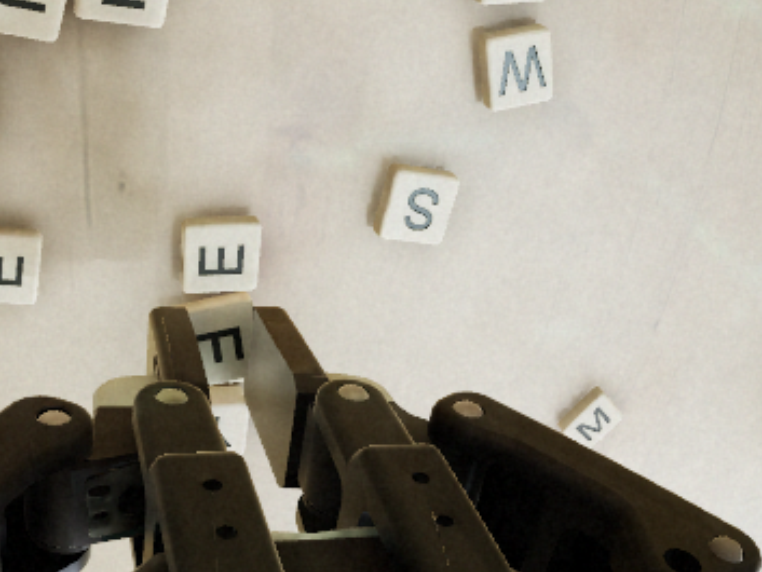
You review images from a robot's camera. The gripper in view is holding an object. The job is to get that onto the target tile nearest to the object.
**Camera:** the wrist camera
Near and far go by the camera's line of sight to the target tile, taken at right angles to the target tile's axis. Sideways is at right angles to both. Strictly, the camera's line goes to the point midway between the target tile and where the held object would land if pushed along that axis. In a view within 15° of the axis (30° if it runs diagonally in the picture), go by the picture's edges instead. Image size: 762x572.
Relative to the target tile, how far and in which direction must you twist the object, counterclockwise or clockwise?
Twist it 11° clockwise.
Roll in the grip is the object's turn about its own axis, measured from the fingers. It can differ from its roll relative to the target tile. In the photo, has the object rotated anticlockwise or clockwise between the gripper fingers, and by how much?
It has rotated 14° anticlockwise between the fingers.
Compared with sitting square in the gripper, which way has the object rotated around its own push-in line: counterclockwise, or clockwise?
It has rotated counterclockwise, by 14 degrees.
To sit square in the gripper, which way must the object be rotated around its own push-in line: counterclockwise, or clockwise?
It must be rotated clockwise, by 14 degrees.
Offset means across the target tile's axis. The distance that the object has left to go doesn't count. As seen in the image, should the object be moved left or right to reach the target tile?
Right
